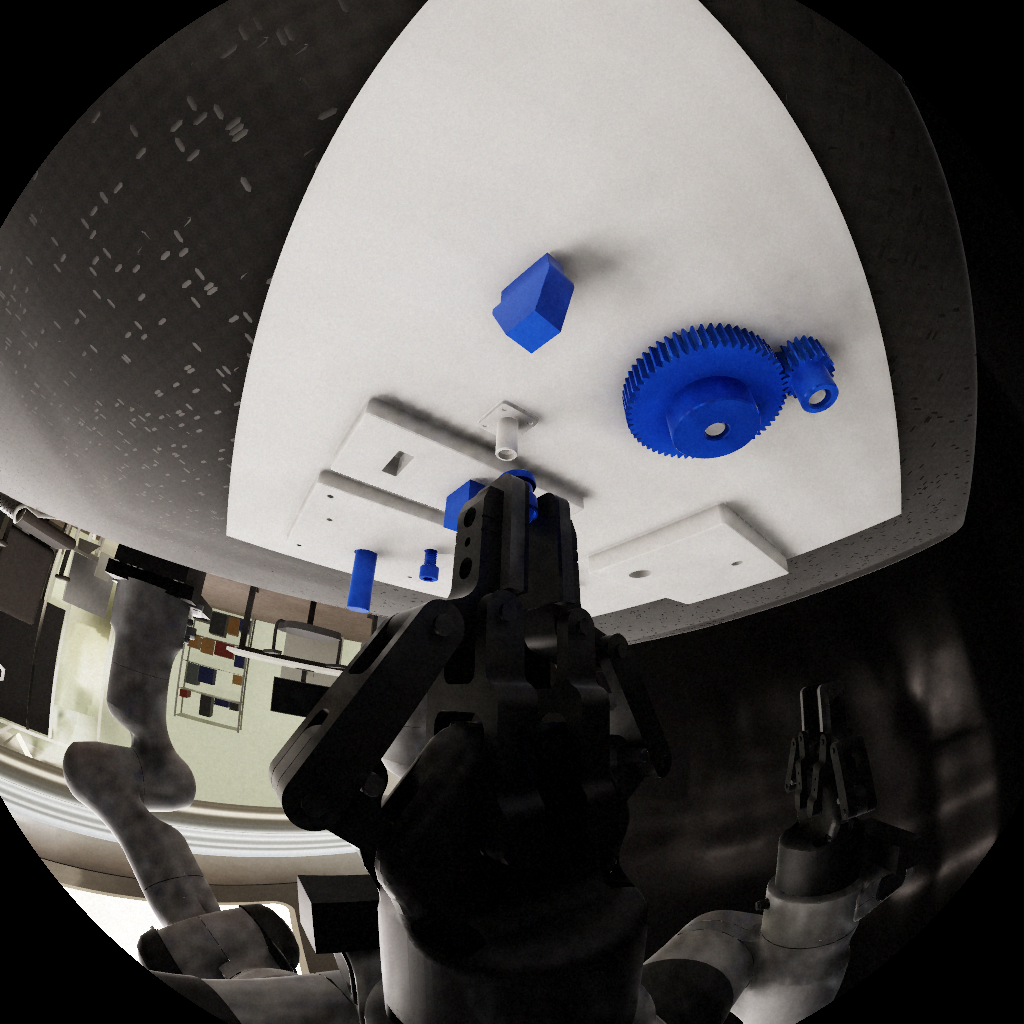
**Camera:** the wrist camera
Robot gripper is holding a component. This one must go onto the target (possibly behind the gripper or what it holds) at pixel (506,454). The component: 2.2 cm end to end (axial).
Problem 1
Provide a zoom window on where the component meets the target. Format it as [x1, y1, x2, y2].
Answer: [460, 410, 560, 510]
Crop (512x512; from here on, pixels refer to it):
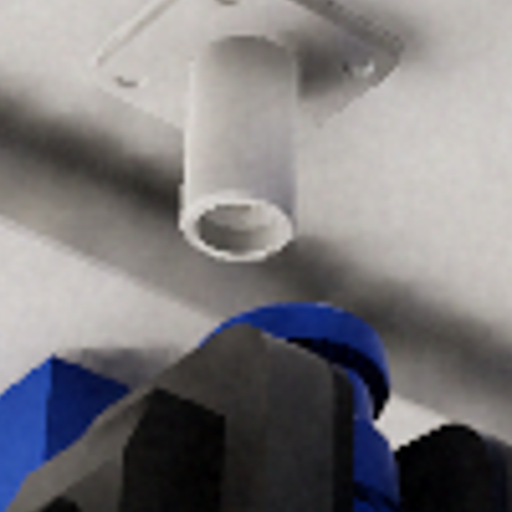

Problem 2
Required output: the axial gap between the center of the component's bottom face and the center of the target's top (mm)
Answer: 12.5 mm

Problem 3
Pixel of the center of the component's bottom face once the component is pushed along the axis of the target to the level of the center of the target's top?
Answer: (290, 216)

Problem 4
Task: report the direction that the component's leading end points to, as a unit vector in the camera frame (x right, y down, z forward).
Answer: [-0.08, -0.82, 0.57]

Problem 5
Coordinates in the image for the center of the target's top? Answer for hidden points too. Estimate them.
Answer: (238, 229)

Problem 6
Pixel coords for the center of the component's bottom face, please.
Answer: (287, 363)

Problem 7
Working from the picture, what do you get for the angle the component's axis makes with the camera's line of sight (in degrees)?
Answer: 51 deg

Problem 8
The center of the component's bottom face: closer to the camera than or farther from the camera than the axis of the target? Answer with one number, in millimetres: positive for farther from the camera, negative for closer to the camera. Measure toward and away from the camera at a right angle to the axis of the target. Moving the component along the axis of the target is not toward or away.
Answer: -1.8

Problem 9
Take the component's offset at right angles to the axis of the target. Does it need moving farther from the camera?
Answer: Yes.

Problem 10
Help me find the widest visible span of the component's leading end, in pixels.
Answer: 200 px

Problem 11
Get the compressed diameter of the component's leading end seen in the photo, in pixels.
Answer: 126 px

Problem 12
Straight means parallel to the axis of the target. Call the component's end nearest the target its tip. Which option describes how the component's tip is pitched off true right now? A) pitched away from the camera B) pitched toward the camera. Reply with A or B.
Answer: A

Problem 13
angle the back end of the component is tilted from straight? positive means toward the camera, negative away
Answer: +7°

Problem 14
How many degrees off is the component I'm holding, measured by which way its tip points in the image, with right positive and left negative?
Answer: -6°

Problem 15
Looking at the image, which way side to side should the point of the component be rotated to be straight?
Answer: Right

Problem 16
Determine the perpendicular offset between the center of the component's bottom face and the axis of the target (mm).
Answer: 4.1 mm
